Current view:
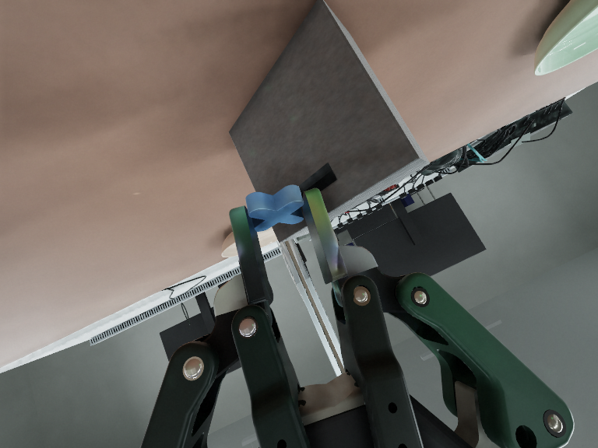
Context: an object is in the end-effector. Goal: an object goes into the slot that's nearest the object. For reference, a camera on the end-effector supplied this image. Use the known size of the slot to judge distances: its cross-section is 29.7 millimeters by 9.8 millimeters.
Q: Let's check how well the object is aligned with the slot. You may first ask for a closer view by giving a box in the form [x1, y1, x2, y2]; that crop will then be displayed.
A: [210, 160, 350, 300]
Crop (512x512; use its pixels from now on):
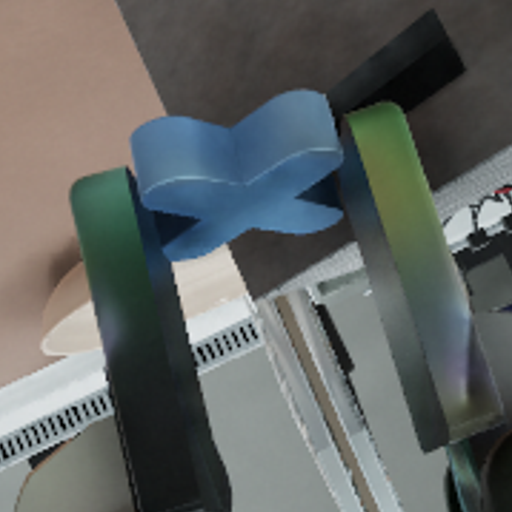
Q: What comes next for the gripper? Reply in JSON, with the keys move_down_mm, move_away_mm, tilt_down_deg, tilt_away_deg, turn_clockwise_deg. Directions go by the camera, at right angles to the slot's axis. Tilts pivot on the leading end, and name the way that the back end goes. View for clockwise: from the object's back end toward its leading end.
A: {"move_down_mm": -13.1, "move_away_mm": -2.3, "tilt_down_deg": 14, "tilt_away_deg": -4, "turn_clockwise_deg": -1}
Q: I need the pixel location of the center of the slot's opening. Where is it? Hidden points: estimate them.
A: [369, 99]
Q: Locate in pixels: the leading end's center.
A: [327, 198]
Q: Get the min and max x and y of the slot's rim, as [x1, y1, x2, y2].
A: [288, 7, 466, 178]
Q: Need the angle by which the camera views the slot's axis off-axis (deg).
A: 34°
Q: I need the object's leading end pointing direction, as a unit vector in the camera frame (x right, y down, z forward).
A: [0.68, 0.09, 0.73]
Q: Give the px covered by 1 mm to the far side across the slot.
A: 5.8
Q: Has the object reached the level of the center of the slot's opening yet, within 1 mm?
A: no
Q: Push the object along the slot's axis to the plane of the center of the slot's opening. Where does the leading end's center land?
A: [367, 190]
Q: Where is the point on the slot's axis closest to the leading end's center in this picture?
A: [328, 100]
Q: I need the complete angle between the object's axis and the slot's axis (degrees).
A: 15°
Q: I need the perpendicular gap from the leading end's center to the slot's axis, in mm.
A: 13.3 mm
